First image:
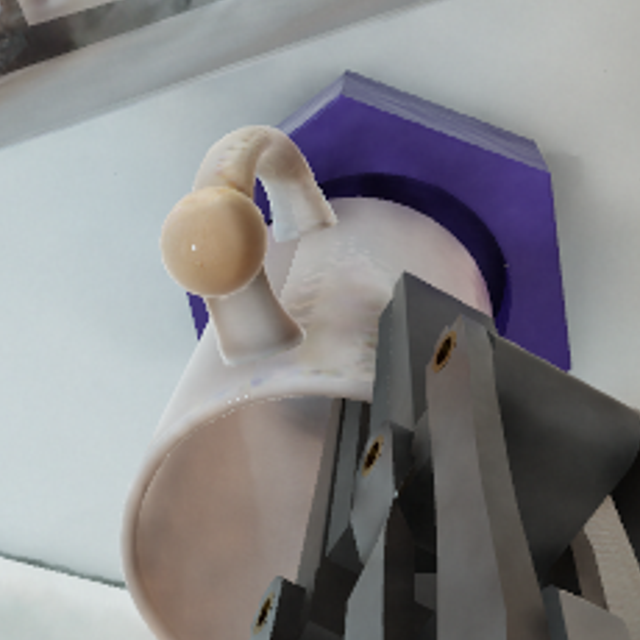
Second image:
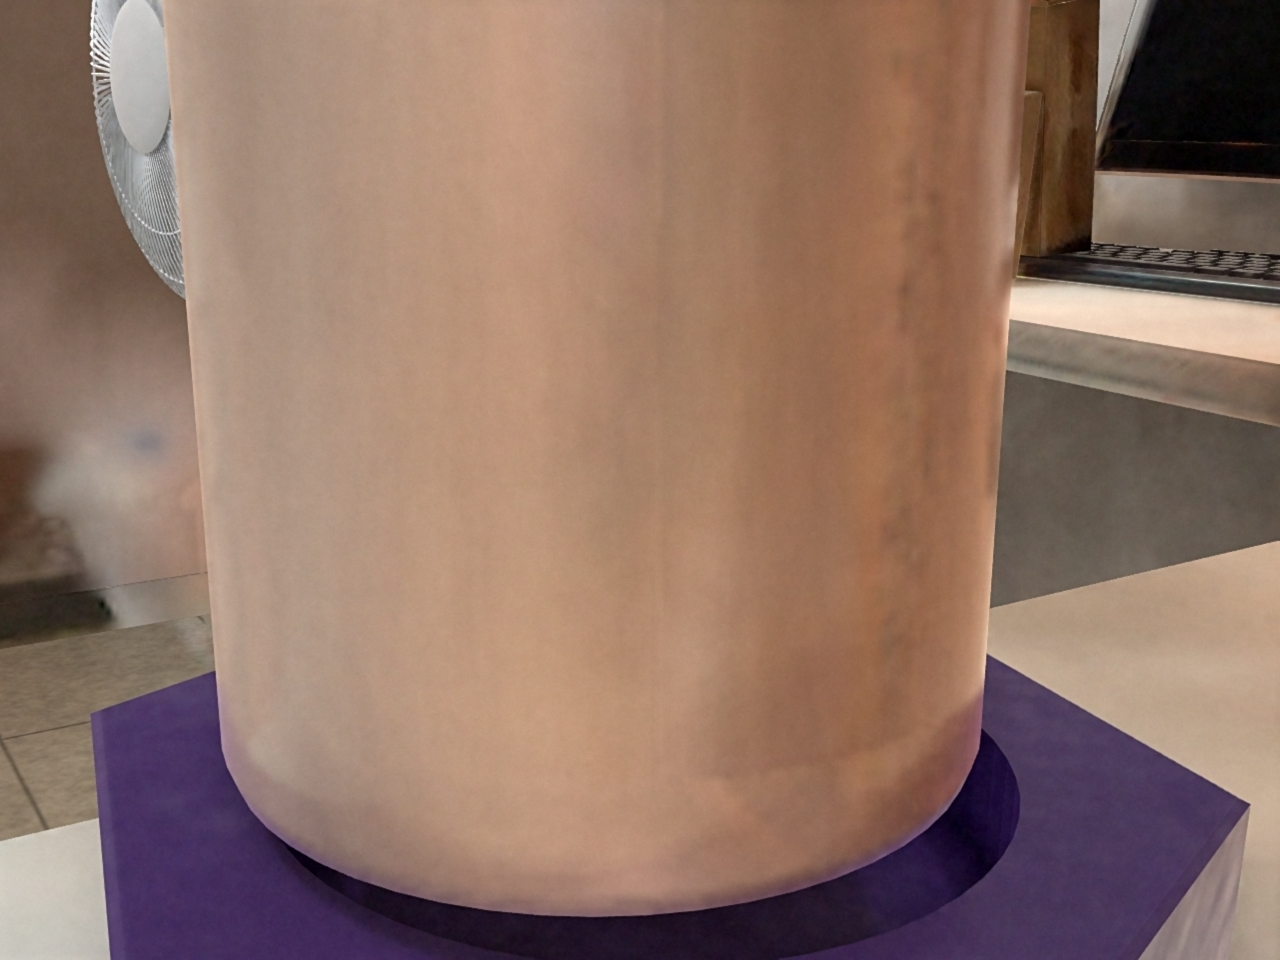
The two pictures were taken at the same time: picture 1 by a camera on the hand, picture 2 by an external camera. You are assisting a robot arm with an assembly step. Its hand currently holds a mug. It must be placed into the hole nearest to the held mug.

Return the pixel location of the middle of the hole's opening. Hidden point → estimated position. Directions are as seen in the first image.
(376, 300)
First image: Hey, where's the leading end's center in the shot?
(358, 316)
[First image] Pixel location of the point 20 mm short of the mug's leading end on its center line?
(353, 351)
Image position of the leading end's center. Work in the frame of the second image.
(603, 728)
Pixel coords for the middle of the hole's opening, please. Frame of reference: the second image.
(641, 751)
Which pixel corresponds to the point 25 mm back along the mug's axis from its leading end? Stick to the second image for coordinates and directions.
(602, 515)
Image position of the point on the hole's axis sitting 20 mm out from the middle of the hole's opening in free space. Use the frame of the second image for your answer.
(646, 588)
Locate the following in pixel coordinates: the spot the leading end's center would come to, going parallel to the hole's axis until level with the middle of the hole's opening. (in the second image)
(603, 766)
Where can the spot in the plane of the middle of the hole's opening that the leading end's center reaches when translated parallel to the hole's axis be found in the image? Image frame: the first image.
(359, 308)
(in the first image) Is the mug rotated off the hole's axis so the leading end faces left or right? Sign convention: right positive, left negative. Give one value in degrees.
1
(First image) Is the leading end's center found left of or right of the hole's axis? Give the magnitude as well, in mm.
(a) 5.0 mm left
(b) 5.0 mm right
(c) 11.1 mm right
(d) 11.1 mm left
a
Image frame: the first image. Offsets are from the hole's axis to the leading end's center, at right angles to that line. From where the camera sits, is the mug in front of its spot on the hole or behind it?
behind
